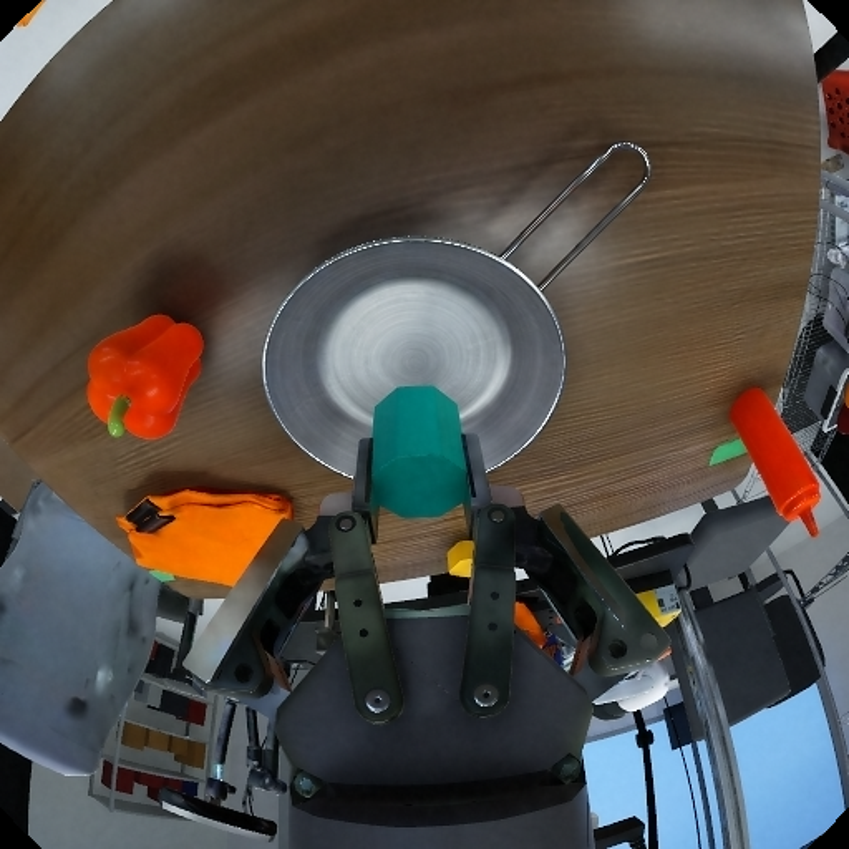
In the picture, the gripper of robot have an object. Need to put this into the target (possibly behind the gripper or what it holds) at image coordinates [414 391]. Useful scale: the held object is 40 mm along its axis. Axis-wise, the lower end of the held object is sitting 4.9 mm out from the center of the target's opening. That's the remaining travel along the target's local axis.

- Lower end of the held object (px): (416, 419)
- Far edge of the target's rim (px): (419, 486)
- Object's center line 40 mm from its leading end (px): (419, 489)
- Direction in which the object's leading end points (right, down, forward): [-0.04, -0.67, 0.75]
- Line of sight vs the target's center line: 37°
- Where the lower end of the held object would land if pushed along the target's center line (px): (416, 412)
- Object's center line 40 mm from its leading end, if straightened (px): (420, 489)

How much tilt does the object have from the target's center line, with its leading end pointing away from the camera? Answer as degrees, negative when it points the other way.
0

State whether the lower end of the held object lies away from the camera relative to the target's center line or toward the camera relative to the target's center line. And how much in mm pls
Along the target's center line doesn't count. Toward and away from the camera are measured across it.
Away, 12 mm

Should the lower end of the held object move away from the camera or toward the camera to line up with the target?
Toward
